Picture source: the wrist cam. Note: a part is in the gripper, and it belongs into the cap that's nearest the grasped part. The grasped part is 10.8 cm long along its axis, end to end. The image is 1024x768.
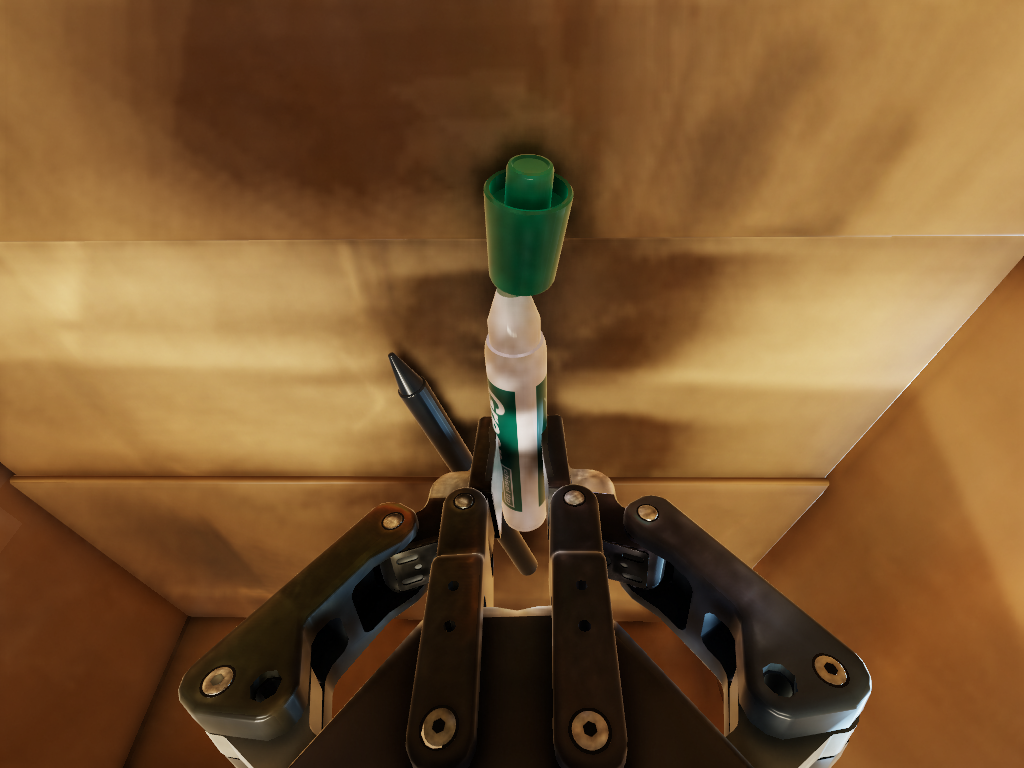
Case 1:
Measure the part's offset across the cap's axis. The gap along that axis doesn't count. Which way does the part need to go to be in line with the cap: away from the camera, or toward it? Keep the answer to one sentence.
It needs to go toward the camera.

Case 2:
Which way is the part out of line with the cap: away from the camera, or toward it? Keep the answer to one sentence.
It is out of line away from the camera.

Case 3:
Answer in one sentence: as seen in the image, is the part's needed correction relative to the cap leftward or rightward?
Its needed correction is rightward.

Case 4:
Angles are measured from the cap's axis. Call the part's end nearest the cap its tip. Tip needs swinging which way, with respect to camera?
Toward the camera.

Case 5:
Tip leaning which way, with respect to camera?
Away from the camera.

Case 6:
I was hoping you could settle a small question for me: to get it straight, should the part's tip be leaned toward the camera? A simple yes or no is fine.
Yes

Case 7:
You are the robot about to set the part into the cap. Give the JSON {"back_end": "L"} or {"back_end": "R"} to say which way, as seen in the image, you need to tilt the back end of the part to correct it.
{"back_end": "L"}

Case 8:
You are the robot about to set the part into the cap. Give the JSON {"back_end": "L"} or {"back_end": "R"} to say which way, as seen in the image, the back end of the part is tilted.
{"back_end": "R"}

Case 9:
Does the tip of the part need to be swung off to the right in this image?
Yes.
